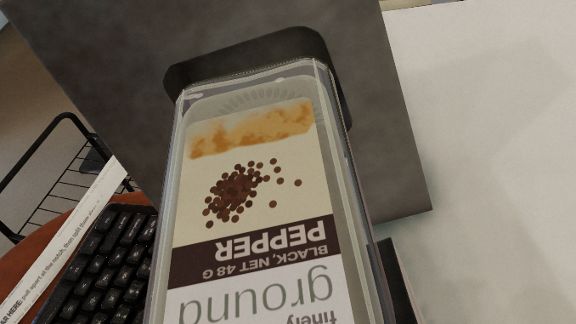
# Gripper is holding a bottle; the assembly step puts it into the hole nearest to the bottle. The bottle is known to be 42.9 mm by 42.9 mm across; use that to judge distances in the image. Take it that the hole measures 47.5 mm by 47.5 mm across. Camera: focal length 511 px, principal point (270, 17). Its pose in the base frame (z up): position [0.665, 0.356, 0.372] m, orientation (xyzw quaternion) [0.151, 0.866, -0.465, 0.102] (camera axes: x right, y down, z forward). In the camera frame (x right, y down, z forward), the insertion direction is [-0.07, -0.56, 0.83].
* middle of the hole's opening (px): (262, 104)
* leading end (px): (266, 123)
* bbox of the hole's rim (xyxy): [152, 18, 357, 174]
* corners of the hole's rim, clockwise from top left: (152, 70), (316, 18), (357, 134), (217, 174)
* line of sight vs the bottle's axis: 42°
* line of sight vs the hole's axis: 44°
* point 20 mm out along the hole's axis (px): (266, 157)
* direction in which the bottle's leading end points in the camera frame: [-0.06, -0.51, 0.86]
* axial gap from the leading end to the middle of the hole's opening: 8 mm
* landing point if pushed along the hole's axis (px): (265, 104)
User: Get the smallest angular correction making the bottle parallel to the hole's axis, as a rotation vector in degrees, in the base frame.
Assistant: [-3, 0, 0]
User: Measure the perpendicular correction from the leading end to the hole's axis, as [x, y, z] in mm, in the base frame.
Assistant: [0.8, -0.1, 0.4]
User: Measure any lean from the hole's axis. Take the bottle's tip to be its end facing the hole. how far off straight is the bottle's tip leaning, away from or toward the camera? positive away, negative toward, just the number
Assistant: +3°
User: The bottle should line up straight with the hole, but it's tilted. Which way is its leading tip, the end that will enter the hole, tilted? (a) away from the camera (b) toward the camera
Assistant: a
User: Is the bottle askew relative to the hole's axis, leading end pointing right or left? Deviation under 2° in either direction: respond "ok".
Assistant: ok
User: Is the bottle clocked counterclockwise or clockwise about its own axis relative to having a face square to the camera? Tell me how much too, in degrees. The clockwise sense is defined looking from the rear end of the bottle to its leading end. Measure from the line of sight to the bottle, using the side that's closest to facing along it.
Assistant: 11° counterclockwise
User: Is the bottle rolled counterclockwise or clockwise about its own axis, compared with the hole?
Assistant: clockwise
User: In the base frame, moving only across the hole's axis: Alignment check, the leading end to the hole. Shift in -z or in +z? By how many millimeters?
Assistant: 0 mm
